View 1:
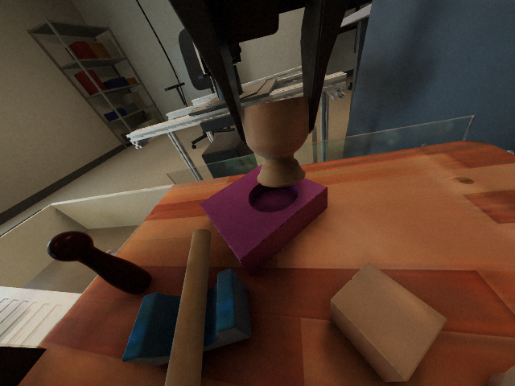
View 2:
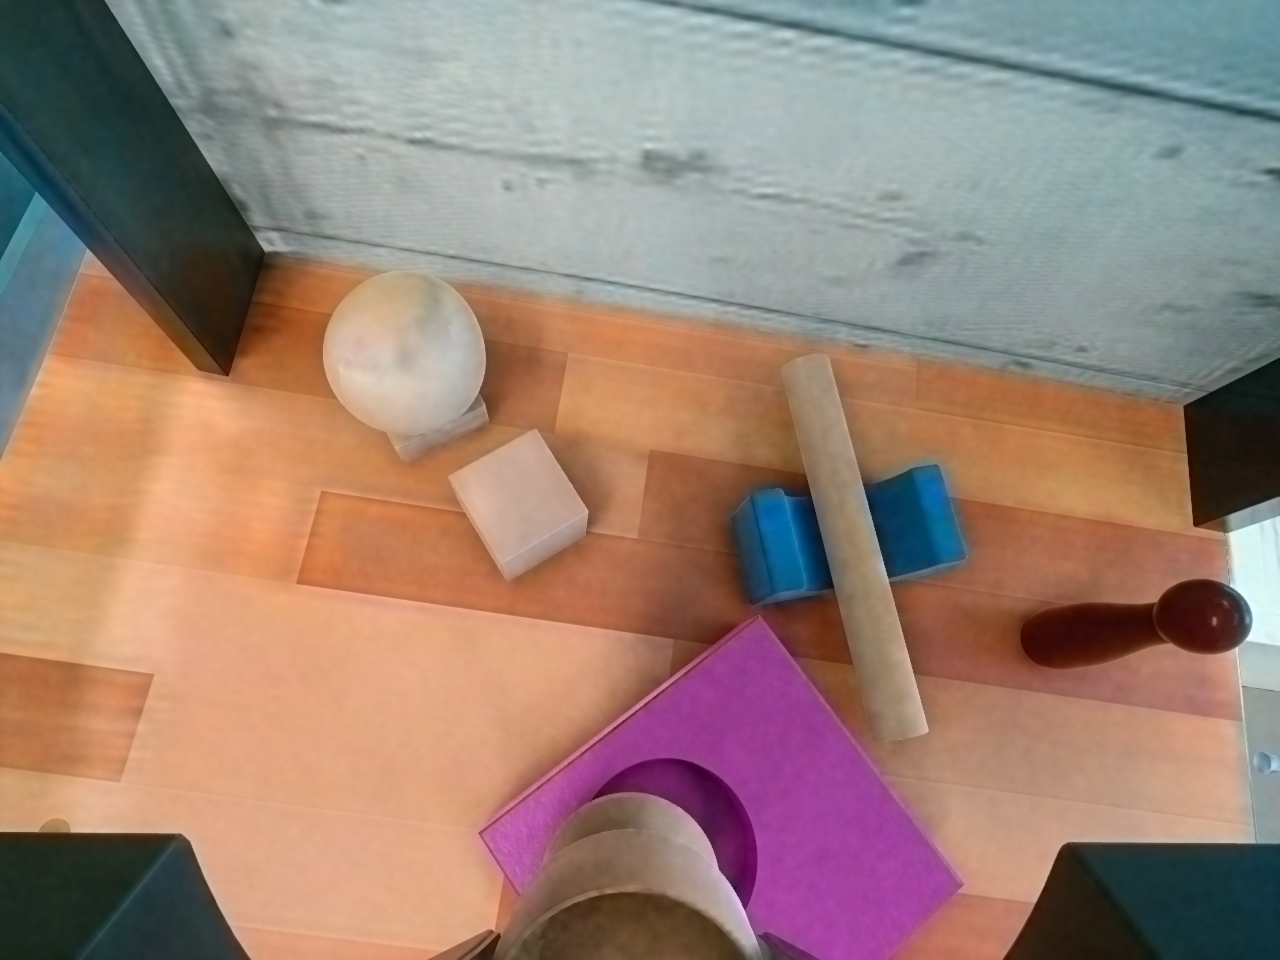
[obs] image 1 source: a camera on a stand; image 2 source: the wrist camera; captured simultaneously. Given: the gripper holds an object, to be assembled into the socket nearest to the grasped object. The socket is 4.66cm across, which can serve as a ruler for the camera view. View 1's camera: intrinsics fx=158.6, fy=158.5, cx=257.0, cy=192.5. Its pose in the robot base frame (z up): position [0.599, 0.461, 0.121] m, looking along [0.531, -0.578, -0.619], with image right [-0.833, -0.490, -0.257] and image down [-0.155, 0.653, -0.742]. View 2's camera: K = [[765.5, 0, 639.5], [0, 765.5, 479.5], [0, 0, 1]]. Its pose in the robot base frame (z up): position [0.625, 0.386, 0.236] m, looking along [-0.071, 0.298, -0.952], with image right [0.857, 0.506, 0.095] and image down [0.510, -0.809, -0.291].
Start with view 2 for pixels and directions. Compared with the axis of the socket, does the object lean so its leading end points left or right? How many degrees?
Right, 4.9°
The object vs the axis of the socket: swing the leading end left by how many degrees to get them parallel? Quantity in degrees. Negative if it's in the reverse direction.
4.9
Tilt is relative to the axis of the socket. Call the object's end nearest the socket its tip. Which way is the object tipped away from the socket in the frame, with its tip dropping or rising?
rising
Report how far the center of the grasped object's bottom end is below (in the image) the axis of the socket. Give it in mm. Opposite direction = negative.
2.7
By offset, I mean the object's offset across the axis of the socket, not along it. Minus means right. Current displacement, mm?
10.4 mm
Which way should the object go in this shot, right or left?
It should go right.
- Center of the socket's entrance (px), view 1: (272, 193)
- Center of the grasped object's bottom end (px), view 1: (280, 177)
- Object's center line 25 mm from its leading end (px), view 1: (277, 148)
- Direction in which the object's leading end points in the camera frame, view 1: [0.17, 0.88, 0.45]
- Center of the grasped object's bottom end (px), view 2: (629, 881)
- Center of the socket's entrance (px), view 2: (666, 856)
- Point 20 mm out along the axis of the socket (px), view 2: (677, 872)
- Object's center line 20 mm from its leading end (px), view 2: (629, 923)
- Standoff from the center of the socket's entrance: 13.9 mm
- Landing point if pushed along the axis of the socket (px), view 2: (625, 869)
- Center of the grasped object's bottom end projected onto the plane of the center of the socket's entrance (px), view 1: (283, 189)
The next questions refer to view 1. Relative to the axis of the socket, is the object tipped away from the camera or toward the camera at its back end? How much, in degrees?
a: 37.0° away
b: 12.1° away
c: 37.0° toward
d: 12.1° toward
b
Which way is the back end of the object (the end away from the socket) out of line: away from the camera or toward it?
Away from the camera
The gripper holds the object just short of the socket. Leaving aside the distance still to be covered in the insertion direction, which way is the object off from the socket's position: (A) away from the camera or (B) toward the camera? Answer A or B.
A
